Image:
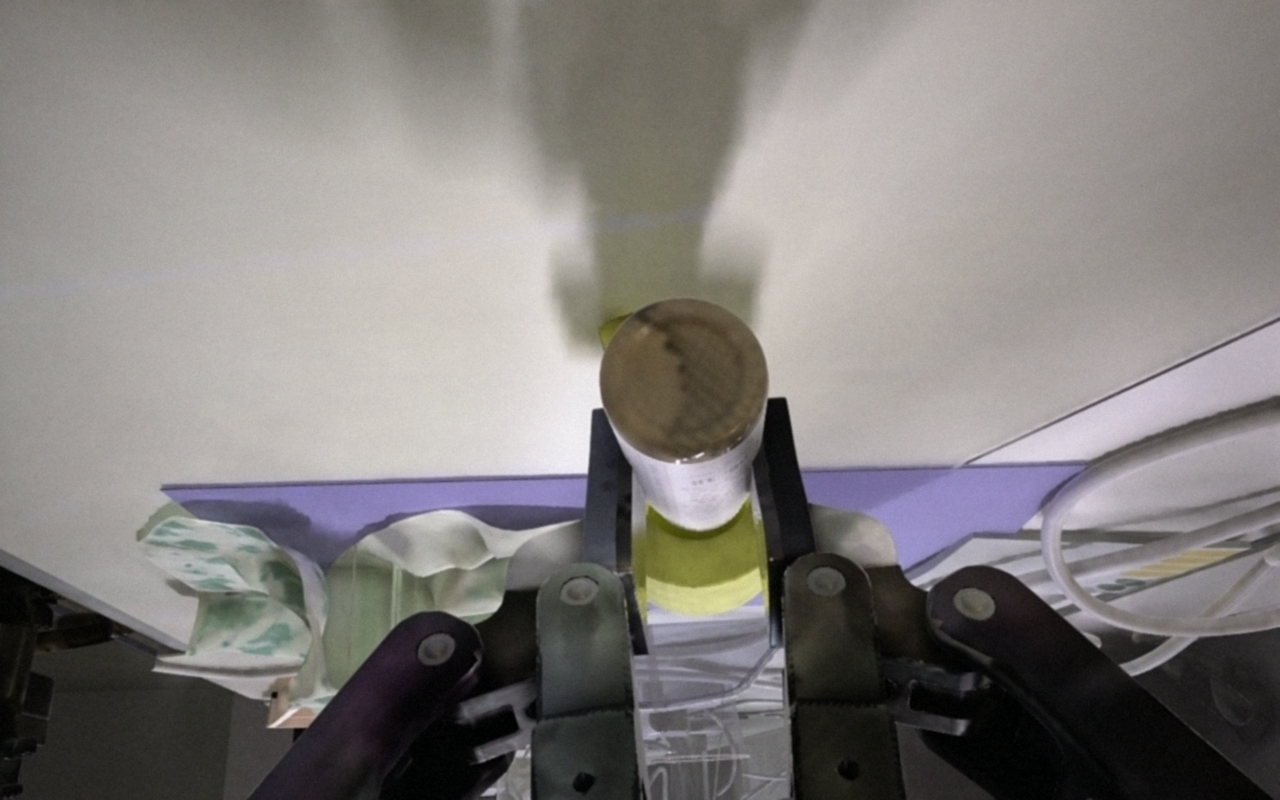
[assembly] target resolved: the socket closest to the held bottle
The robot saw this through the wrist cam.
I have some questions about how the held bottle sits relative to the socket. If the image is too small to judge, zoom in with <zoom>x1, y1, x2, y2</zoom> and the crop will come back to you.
<zoom>400, 190, 840, 630</zoom>
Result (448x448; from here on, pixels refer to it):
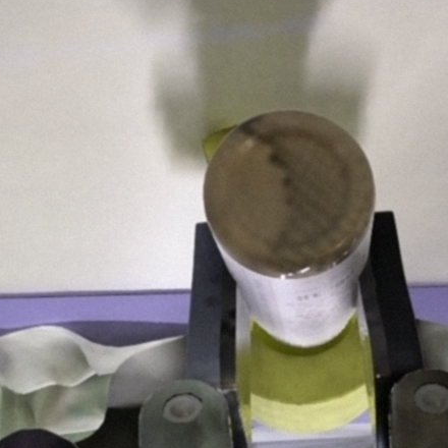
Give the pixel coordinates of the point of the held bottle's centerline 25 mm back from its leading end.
[300, 270]
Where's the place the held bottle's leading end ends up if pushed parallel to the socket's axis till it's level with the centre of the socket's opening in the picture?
[303, 299]
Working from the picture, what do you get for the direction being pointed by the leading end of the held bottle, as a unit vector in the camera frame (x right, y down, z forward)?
[0.08, 0.28, 0.96]
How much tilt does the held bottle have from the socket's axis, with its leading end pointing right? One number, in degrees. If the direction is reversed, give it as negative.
0.8
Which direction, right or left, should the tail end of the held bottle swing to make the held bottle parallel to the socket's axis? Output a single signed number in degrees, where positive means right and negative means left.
0.8
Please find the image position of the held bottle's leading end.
[303, 297]
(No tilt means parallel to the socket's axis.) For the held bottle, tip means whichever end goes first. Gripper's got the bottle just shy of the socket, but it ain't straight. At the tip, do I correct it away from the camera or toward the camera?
Toward
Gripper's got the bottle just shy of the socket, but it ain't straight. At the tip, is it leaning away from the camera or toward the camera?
Away
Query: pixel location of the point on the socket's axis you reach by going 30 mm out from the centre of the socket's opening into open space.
[297, 250]
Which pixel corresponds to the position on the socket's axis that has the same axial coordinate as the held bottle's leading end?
[300, 296]
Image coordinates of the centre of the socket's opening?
[300, 298]
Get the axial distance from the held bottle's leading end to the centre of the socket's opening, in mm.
1
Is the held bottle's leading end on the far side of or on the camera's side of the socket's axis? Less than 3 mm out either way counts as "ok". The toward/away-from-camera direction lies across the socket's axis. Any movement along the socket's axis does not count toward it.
ok
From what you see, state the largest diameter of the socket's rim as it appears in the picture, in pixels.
118
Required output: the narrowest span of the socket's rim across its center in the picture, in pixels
113
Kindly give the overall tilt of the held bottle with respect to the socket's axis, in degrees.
5.1
